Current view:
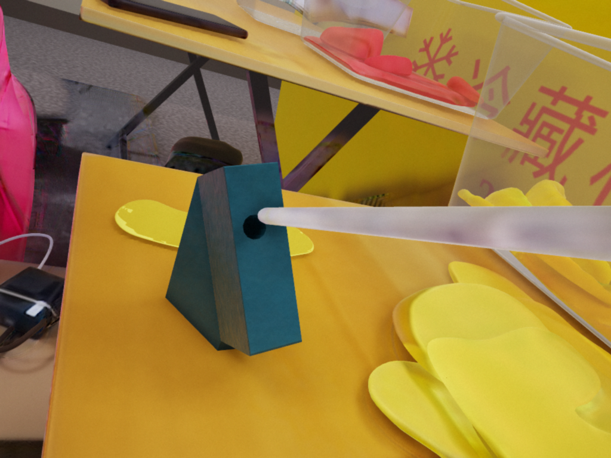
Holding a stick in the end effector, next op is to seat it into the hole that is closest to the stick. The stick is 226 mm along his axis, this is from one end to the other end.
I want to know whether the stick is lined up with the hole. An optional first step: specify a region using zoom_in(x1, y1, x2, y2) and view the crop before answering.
zoom_in(230, 170, 330, 270)
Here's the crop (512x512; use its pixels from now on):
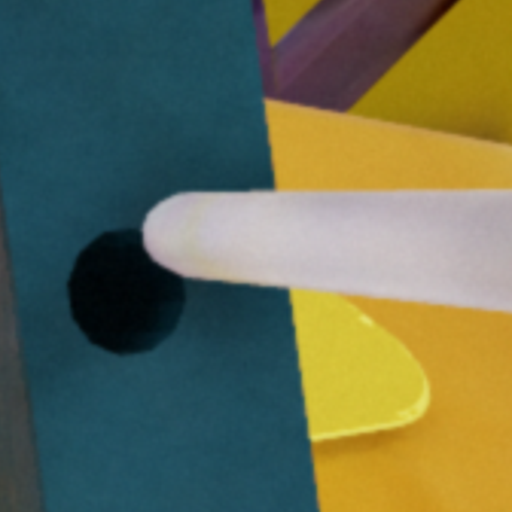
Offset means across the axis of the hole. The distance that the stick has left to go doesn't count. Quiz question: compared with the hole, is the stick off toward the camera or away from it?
Away from it
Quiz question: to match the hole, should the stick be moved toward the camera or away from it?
Toward it
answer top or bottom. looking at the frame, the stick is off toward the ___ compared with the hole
top
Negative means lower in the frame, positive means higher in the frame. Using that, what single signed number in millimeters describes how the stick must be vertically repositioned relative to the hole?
-3.3 mm
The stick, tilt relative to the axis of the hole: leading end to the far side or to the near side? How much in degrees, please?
near side, 2 deg
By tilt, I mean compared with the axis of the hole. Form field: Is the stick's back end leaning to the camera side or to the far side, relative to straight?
The back end leans 2° to the far side.
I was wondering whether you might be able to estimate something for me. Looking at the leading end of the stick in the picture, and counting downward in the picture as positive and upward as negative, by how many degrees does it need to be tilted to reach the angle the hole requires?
+4°
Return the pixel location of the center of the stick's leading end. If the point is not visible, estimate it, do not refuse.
(166, 233)
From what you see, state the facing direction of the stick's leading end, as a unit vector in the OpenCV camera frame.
[-0.51, -0.04, 0.86]
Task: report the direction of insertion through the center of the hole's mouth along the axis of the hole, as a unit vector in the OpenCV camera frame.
[-0.47, 0.02, 0.88]
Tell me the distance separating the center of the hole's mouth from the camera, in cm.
15.4 cm
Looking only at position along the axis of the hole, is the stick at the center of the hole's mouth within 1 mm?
yes
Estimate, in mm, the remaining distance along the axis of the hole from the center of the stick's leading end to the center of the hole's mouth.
0.5 mm
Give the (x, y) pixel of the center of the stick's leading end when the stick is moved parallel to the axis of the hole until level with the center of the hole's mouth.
(162, 233)
